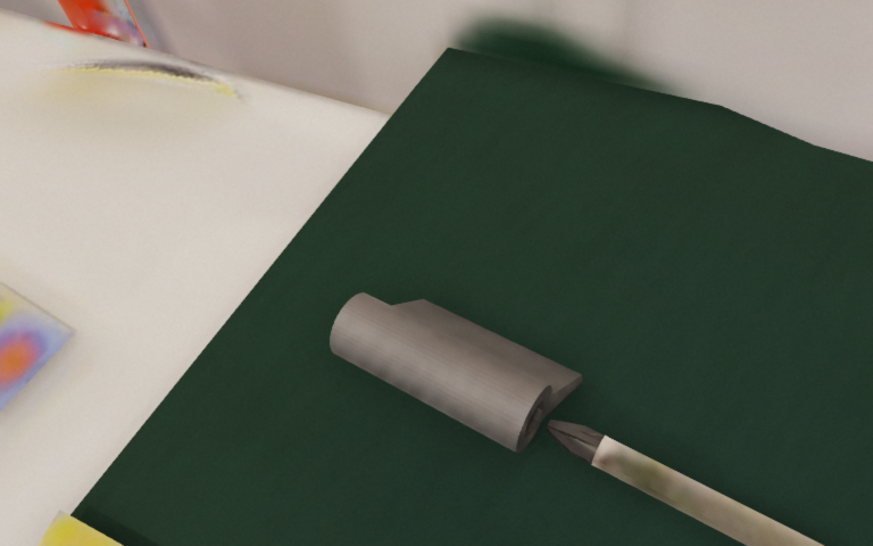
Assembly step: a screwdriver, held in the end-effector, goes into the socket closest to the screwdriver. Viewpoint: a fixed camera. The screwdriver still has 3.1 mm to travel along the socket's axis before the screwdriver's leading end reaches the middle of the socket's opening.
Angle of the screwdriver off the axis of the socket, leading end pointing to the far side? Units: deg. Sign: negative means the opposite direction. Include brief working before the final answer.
If it were straight, the screwdriver would be seen about 79° from end-on
It's seen about 81° from end-on
Its back end leans 81 - 79 = 2° to the far side, so its leading end points to the near side
Answer: -2
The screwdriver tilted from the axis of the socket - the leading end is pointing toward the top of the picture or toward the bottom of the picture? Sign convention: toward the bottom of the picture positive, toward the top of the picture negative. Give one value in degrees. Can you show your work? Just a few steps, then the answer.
Leading end at [548, 424]
30 mm back along its center line: [708, 504]
If it were straight, that would be at [707, 507]
The difference has a component of 3.0 px toward the top of the picture
At about 5.95 px/mm, that's 3.0 / 5.95 = 0.5 mm
Its back end leans asin(0.5 / 30) = 1° that way, so its leading end points toward the bottom of the picture
Answer: 1
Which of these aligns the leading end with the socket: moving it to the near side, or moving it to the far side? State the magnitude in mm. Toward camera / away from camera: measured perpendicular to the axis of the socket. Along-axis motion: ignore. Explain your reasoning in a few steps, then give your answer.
Leading end at [548, 424], socket at [534, 418]
Gap along the axis ≈ 3.1 mm
Pushed straight in, it lands at [533, 417]
Its miss has a component of 1.7 px to the near side
Scale that way ≈ 1.1 px/mm
Offset = 1.7 / 1.1 = 1.5 mm
Answer: 1.5 mm to the far side
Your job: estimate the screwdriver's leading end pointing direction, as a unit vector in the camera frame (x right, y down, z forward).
[-0.85, -0.38, 0.37]
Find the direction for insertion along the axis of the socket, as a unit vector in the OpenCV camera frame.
[-0.84, -0.38, 0.39]
